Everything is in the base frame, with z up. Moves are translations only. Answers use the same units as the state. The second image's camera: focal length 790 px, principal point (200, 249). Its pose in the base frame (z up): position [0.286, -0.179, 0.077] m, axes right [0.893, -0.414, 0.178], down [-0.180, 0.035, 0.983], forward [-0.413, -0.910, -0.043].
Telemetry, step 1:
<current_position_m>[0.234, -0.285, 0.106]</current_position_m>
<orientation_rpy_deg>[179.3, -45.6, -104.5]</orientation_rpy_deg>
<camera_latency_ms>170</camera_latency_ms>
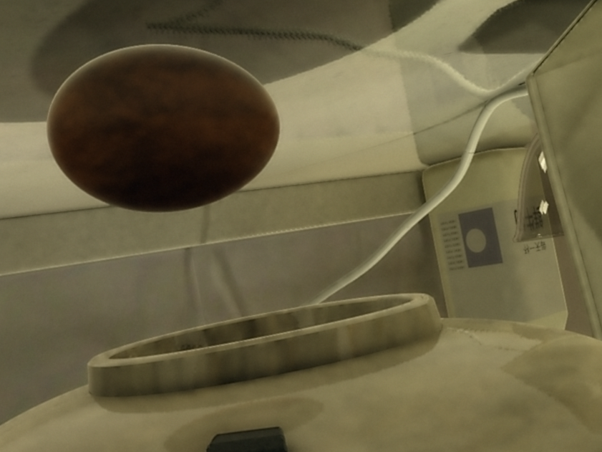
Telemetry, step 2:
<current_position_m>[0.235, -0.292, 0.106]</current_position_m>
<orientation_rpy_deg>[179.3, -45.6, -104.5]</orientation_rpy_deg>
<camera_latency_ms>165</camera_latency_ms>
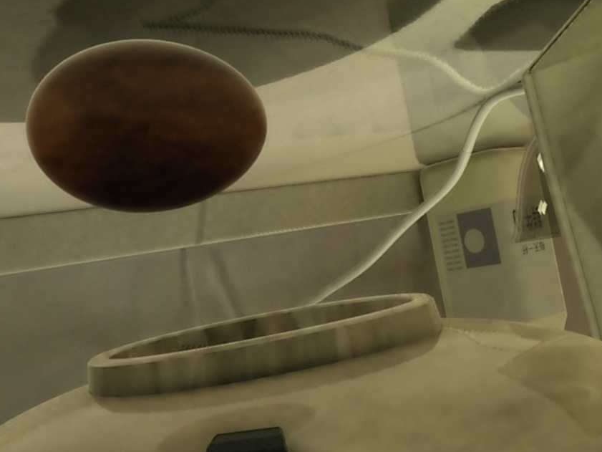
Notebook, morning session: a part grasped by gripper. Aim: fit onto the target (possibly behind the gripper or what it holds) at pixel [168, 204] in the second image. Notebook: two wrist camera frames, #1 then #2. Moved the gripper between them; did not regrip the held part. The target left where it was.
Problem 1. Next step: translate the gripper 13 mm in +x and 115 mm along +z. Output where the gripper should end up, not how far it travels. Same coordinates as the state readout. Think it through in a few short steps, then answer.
Now at [0.235, -0.292, 0.106]
Move by [0.013, 0.000, 0.115]
x: 0.235 + 0.013 = 0.248
y: -0.292 + 0.000 = -0.292
z: 0.106 + 0.115 = 0.221
Answer: [0.248, -0.292, 0.221]
